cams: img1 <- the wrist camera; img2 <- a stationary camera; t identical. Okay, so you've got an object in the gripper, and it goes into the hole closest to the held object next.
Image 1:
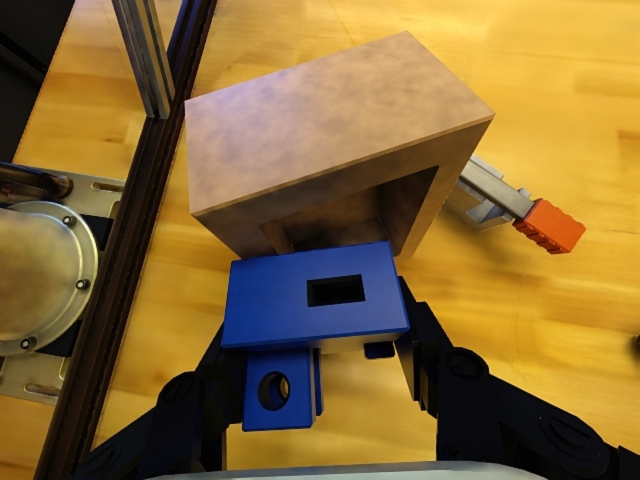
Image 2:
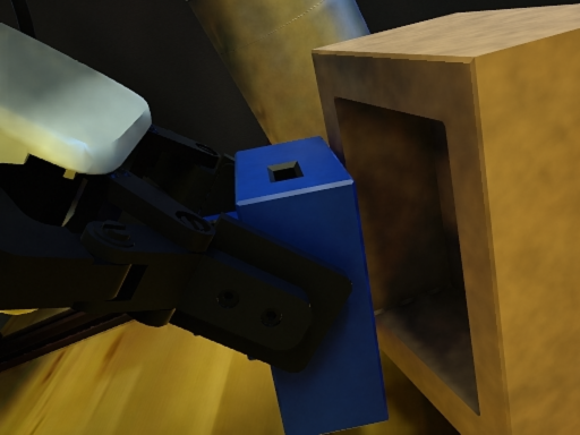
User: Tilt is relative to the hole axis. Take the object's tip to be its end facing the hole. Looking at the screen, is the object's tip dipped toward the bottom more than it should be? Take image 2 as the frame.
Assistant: Yes
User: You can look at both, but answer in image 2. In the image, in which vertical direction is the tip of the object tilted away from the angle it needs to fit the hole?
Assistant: Down
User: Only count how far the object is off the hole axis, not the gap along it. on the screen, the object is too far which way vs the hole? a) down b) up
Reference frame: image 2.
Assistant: a
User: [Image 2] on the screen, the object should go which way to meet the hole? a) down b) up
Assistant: b
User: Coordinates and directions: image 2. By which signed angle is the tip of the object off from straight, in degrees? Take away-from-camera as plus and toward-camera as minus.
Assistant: -10°
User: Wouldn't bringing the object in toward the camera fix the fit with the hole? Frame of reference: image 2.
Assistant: Yes
